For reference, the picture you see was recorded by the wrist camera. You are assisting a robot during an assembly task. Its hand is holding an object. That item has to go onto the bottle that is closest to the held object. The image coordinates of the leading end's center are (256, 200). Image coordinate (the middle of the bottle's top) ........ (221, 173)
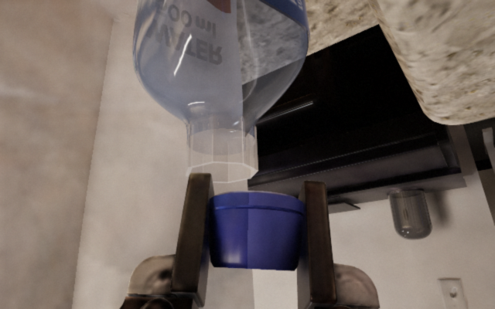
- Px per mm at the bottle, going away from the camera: 0.8
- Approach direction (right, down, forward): [-0.04, -0.94, 0.35]
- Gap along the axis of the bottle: 11.0 mm
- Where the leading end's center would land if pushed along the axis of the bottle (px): (254, 169)
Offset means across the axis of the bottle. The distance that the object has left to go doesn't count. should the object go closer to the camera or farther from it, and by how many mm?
farther from the camera, 3.1 mm
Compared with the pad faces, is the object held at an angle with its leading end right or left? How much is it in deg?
0°
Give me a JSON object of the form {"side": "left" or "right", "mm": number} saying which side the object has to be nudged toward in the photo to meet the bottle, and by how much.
{"side": "left", "mm": 11.6}
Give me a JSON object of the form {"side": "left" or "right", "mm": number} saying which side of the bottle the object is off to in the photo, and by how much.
{"side": "right", "mm": 11.6}
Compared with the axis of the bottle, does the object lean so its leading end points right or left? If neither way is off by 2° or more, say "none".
Right
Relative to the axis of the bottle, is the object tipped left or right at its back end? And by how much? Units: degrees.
5° left
